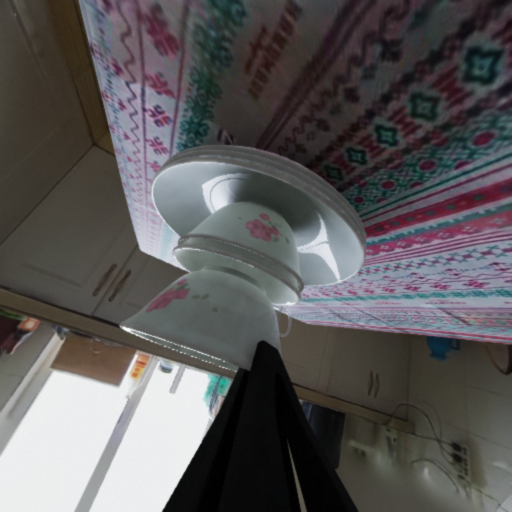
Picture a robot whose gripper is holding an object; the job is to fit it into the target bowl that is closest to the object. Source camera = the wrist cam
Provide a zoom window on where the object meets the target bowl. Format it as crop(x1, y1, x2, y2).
crop(140, 150, 390, 400)
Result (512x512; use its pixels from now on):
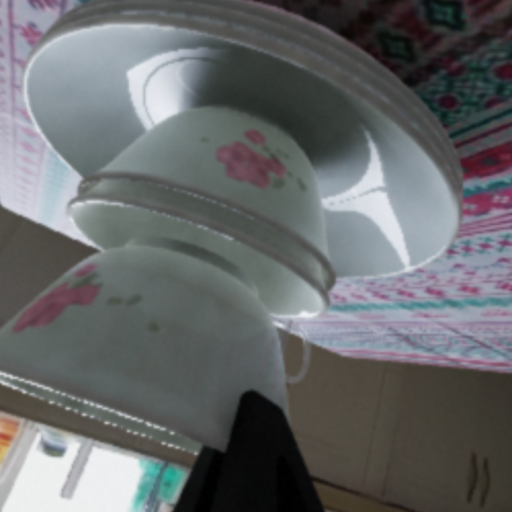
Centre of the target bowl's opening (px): [194, 268]
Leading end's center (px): [190, 275]
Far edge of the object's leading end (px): [182, 296]
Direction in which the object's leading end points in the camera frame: [0.29, -0.81, 0.51]
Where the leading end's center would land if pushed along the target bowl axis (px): [195, 263]
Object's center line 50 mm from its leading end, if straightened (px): [137, 412]
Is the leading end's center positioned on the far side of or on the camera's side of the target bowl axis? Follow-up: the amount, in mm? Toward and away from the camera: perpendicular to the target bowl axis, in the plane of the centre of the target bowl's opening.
Can't tell exactly from this view: probably between 20.0 mm to the camera's side and 5.0 mm to the camera's side. A closer look or another angle would help.
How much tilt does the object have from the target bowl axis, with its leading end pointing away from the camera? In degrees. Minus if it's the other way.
9
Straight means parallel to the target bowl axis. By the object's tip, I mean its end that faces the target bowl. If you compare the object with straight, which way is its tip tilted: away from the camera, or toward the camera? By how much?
Away from the camera, 9 degrees
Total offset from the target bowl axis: 7.7 mm
